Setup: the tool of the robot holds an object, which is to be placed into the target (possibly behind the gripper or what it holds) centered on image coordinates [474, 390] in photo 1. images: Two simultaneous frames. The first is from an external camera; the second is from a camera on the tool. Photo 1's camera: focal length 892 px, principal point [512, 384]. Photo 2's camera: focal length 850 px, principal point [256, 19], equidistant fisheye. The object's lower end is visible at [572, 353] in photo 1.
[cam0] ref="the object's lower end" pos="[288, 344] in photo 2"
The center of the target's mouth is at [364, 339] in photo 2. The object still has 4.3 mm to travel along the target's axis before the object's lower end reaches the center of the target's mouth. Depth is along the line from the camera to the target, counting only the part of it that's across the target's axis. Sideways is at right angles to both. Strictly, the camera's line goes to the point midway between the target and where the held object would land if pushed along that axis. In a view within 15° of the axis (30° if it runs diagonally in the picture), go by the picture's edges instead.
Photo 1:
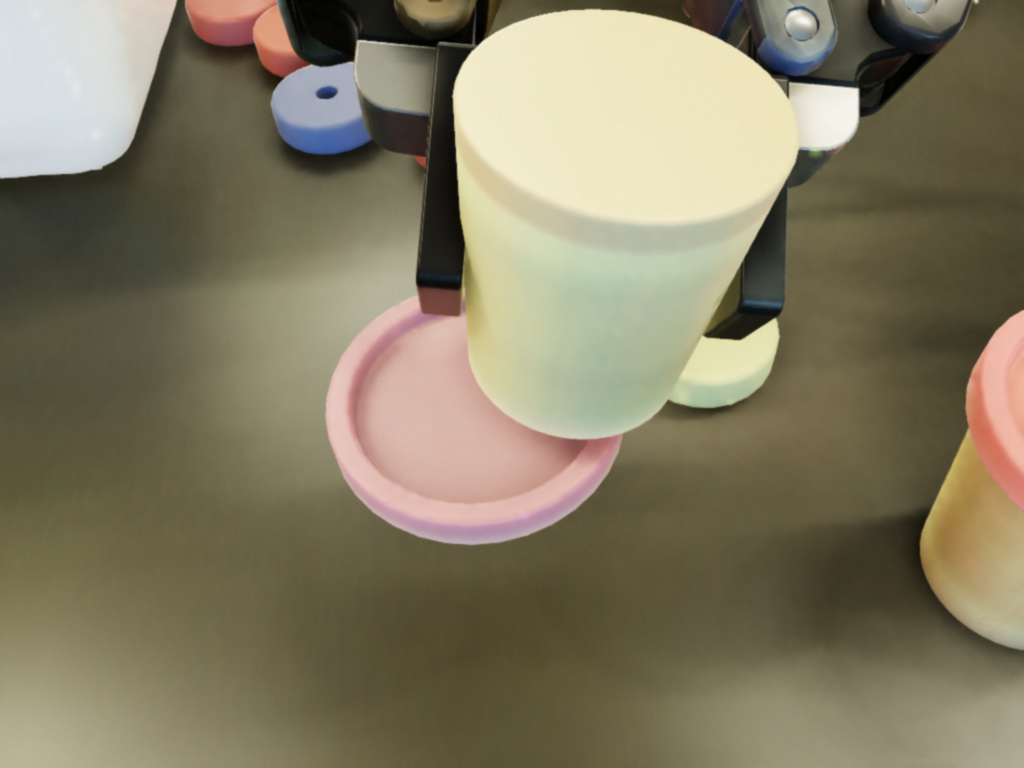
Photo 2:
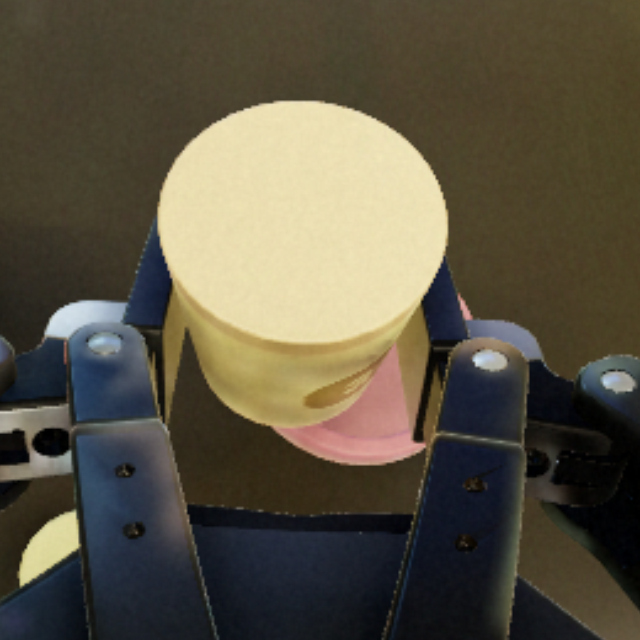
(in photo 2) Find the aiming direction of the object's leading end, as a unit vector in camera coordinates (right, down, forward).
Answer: [-0.02, 0.72, 0.70]
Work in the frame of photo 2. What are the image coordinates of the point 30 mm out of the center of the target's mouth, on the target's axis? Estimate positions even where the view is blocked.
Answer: [404, 275]
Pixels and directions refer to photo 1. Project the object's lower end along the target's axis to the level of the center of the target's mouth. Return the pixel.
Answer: [572, 368]
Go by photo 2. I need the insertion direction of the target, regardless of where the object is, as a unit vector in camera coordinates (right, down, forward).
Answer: [-0.15, 0.71, 0.69]
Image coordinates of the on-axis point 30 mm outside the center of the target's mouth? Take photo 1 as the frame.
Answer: [458, 274]
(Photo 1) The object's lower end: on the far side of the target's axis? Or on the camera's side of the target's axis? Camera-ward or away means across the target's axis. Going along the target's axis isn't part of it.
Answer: Far side
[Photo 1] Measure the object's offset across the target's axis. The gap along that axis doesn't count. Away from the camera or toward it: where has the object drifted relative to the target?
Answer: Away from it
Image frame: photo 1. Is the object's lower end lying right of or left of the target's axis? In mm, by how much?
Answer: 18.0 mm right
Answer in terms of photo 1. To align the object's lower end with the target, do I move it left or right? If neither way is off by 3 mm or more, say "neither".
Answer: Left
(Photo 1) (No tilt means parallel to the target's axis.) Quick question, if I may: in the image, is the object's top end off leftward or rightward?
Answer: It is off 7.7° rightward.
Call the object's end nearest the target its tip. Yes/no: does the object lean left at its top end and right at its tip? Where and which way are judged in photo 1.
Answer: no
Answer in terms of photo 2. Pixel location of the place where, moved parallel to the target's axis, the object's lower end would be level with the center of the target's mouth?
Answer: [284, 352]
